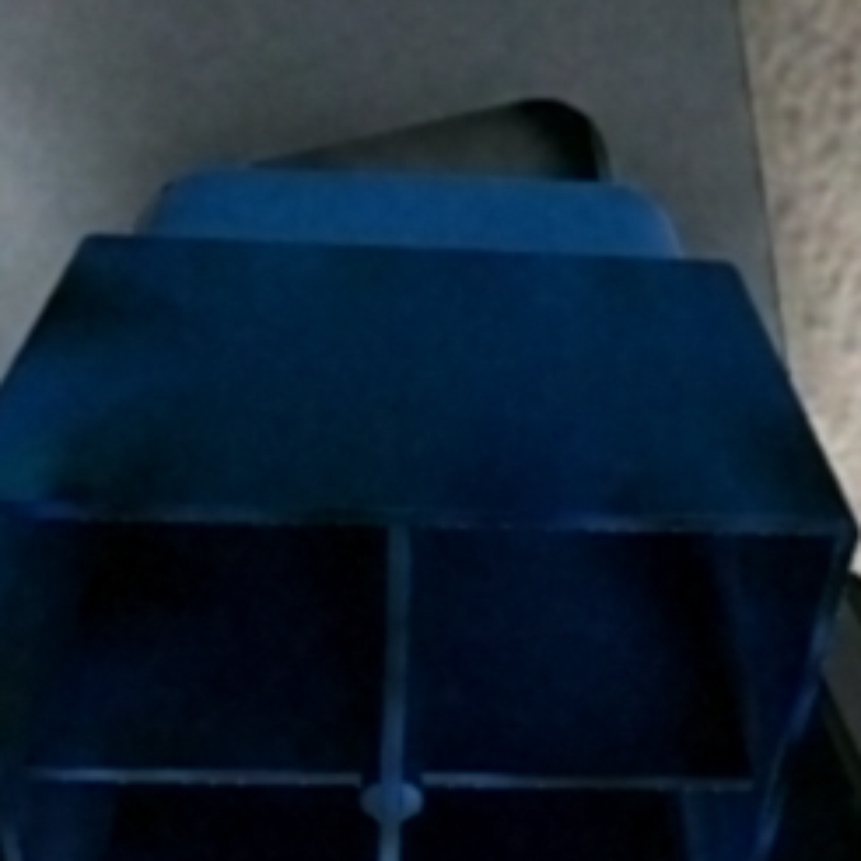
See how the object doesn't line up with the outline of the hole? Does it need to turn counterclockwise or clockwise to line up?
counterclockwise
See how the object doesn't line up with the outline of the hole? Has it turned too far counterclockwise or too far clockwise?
clockwise
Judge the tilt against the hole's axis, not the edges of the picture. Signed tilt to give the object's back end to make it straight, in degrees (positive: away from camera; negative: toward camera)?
-7°
